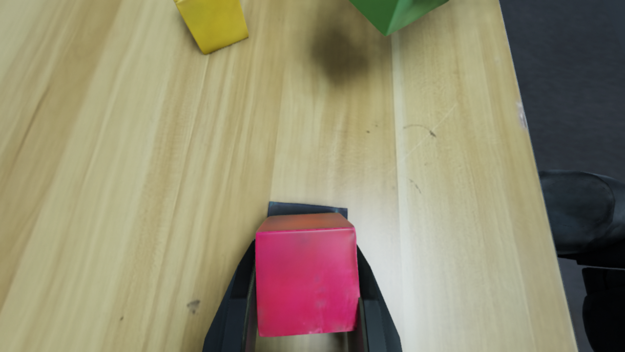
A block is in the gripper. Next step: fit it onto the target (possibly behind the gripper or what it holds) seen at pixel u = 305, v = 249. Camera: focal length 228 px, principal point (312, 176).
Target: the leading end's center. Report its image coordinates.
(305, 250)

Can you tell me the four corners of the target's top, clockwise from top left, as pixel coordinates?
(268, 200), (348, 205), (346, 304), (257, 299)

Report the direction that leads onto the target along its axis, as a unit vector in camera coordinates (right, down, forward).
[-0.02, 0.28, 0.96]

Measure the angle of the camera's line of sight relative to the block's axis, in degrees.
15.8 degrees

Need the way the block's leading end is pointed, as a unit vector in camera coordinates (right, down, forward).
[-0.06, 0.04, 1.00]

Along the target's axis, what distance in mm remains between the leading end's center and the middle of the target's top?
Can't tell exactly from nearly end-on: probably 0 to 14 mm. A look from the side would settle it.

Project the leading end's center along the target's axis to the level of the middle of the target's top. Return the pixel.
(306, 249)

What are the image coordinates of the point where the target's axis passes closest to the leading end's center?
(305, 250)

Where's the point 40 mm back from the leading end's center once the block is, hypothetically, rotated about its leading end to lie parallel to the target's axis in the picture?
(305, 253)

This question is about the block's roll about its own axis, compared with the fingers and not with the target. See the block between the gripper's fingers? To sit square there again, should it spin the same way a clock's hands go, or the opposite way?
It should spin the same way as a clock's hands, by 5.8°.

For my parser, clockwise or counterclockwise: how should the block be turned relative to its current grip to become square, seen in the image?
clockwise

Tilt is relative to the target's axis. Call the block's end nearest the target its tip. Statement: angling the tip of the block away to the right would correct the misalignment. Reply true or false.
true

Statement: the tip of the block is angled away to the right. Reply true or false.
false

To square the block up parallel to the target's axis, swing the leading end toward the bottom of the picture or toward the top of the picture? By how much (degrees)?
down, 14.1 degrees

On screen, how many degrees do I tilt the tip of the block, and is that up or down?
14.1°, down

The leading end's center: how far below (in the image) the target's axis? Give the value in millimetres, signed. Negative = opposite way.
0

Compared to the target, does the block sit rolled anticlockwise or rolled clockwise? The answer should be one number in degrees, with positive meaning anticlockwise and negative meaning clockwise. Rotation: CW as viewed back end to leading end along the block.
6.0

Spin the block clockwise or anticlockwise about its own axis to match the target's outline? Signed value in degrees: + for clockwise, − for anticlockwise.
6.0

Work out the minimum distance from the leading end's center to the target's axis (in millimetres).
0 mm

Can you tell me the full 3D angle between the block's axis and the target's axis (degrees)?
14.3 degrees
